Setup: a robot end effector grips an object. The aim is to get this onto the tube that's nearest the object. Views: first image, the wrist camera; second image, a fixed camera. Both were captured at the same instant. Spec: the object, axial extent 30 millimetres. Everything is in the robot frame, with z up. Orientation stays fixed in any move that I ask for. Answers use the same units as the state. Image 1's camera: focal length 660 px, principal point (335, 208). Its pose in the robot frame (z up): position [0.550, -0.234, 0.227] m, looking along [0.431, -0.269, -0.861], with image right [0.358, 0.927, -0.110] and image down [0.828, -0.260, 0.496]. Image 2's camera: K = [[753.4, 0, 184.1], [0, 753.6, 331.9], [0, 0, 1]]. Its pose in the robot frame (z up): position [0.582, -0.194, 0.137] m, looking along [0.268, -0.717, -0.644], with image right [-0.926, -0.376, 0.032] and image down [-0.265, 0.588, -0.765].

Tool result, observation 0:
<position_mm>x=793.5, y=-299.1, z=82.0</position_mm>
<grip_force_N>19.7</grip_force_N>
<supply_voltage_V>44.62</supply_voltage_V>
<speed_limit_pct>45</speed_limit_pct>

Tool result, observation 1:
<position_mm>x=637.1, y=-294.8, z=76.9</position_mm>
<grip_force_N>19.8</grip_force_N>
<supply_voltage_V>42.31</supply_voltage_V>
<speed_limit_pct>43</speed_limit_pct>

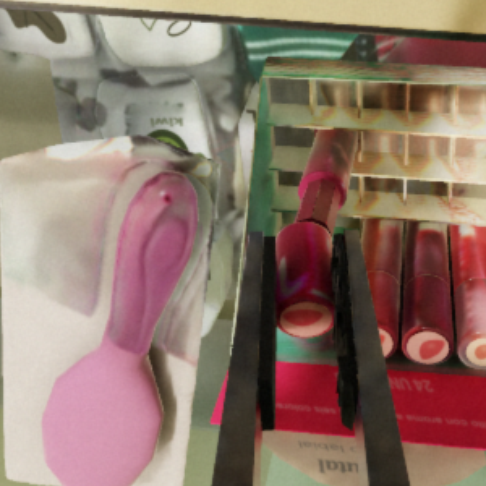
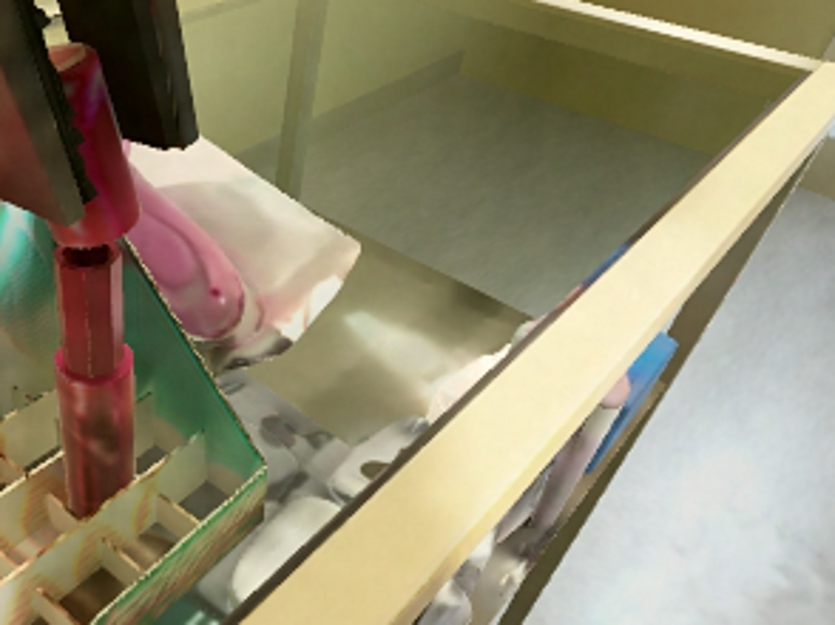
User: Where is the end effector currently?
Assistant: x=637.1, y=-294.8, z=76.9
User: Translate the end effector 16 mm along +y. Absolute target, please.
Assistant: x=637.1, y=-278.8, z=76.9
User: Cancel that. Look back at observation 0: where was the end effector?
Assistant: x=793.5, y=-299.1, z=82.0
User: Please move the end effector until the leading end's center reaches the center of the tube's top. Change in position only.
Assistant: x=2.3, y=0.4, z=-6.9
